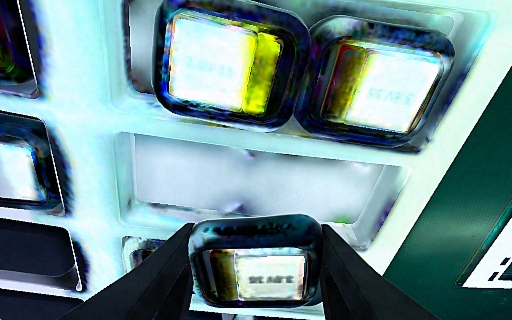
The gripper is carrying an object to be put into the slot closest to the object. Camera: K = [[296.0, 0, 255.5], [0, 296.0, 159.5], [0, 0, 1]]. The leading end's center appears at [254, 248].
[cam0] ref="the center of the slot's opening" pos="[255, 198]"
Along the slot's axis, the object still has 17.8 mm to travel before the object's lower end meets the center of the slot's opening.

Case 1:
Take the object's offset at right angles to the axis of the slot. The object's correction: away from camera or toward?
Toward the camera.
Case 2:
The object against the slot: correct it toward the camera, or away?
toward the camera
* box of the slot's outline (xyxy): [106, 129, 411, 251]
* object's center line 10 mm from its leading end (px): [254, 269]
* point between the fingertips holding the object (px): [257, 235]
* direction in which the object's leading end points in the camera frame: [0.02, -0.52, 0.85]
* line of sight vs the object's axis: 48°
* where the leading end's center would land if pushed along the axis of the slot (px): [255, 216]
